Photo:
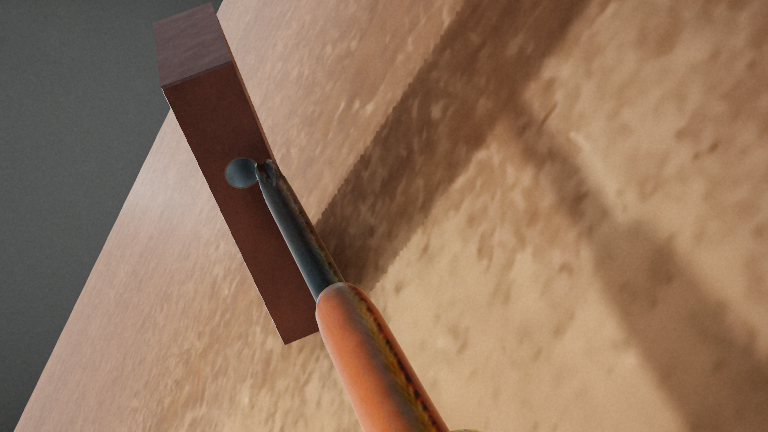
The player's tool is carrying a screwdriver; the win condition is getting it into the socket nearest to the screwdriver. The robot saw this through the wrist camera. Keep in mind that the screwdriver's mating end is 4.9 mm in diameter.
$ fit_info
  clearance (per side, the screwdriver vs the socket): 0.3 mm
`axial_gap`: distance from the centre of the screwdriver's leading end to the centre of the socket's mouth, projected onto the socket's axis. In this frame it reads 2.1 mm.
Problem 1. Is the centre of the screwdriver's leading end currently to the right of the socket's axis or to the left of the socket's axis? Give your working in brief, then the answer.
Leading end at (263, 166), socket at (242, 172)
Gap along the axis ≈ 2.1 mm
Pushed straight in, it lands at (262, 160)
Its miss has a component of 22.4 px right
Scale that way ≈ 5.85 px/mm
Offset = 22.4 / 5.85 = 3.8 mm
Answer: right
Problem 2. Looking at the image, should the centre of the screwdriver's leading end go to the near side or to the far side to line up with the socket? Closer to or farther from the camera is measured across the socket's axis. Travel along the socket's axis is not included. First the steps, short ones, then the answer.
Leading end at (263, 166), socket at (242, 172)
Gap along the axis ≈ 2.1 mm
Pushed straight in, it lands at (262, 160)
Its miss has a component of 5.9 px to the near side
Scale that way ≈ 5.13 px/mm
Offset = 5.9 / 5.13 = 1.2 mm
Answer: far side
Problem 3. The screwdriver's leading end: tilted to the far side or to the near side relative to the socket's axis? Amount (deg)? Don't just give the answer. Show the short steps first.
Leading end at (263, 166)
50 mm back along its center line: (370, 366)
If it were straight, that would be at (329, 357)
The difference has a component of 24.2 px to the far side
At about 6.09 px/mm, that's 24.2 / 6.09 = 4.0 mm
Its rear end leans asin(4.0 / 50) = 5° that way, so its leading end points to the near side
Answer: 5° to the near side
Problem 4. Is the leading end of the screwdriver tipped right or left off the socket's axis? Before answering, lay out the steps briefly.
Leading end at (263, 166)
50 mm back along its center line: (370, 366)
If it were straight, that would be at (329, 357)
The difference has a component of 37.4 px right
At about 8.33 px/mm, that's 37.4 / 8.33 = 4.5 mm
Its rear end leans asin(4.5 / 50) = 5° that way, so its leading end points left
Answer: left
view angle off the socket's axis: 28°
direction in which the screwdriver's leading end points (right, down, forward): [-0.38, -0.54, 0.75]
